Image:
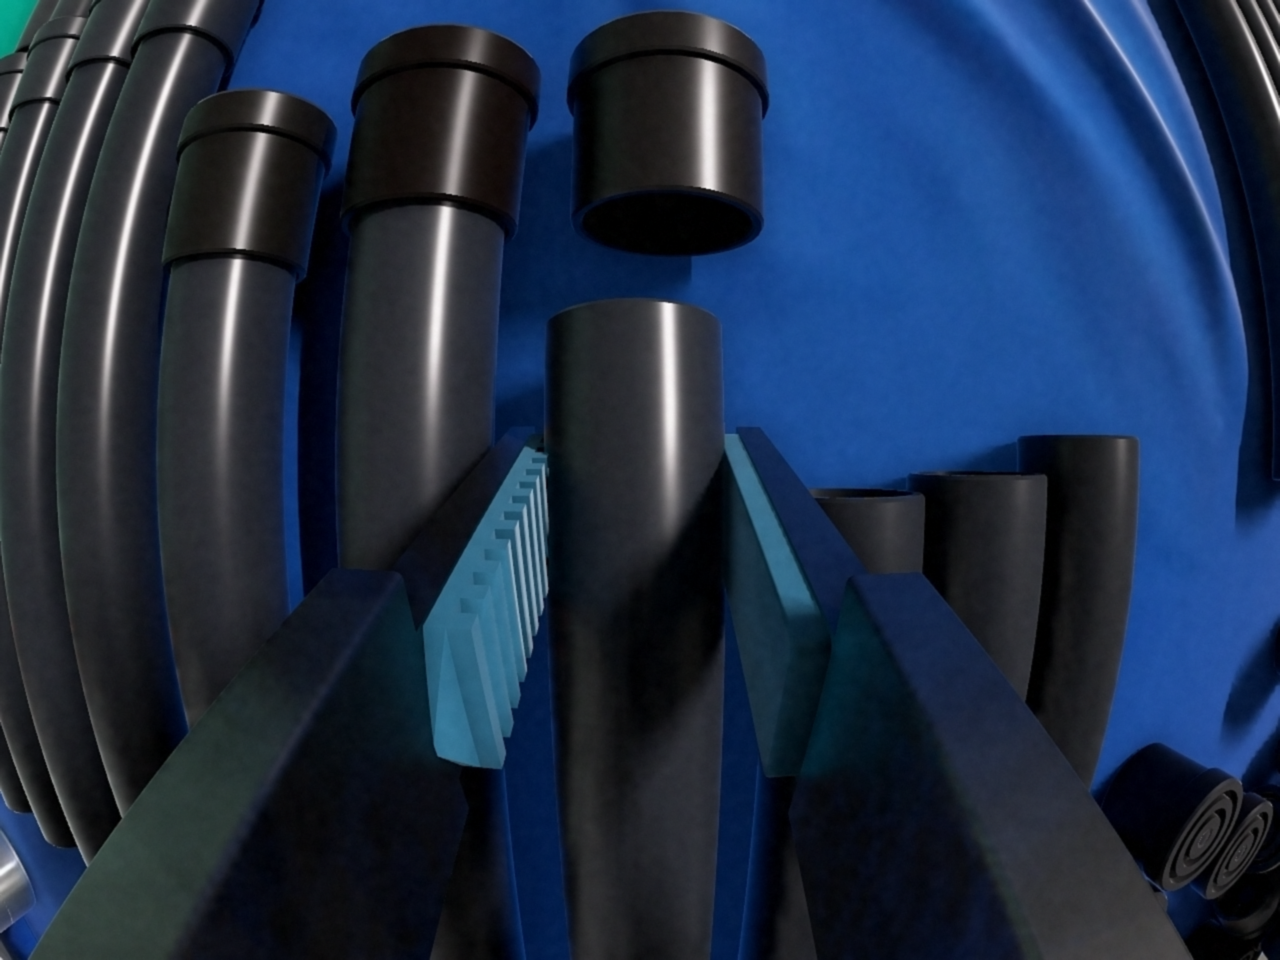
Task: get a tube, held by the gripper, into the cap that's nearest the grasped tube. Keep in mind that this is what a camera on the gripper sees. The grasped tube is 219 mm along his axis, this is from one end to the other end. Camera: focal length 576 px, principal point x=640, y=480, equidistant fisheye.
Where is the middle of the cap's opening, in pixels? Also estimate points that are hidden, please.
x=667, y=227

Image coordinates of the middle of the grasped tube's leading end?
x=633, y=324

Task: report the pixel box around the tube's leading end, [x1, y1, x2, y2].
[546, 296, 720, 346]

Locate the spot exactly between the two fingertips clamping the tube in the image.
x=635, y=481

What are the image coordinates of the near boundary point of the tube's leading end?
x=630, y=296

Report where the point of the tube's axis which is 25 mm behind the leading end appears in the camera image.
x=634, y=500

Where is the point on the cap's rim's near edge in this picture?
x=670, y=192

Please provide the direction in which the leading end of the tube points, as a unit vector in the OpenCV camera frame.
[-0.01, -1.00, 0.02]

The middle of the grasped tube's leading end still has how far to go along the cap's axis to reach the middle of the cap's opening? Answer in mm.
15.9 mm

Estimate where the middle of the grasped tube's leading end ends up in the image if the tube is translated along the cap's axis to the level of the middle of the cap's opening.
x=635, y=222

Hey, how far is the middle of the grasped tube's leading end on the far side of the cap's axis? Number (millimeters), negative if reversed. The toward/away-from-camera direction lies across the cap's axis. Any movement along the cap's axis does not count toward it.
-1.9

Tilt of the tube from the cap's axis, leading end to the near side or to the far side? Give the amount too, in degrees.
far side, 4 degrees

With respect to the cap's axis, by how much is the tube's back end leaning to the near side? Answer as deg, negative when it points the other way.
4

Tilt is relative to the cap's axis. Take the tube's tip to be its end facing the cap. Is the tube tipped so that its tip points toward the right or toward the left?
Its tip points toward the left.

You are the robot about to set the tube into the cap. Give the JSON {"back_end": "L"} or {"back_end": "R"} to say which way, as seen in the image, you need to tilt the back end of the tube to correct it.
{"back_end": "L"}

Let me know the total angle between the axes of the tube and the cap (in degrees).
5 degrees
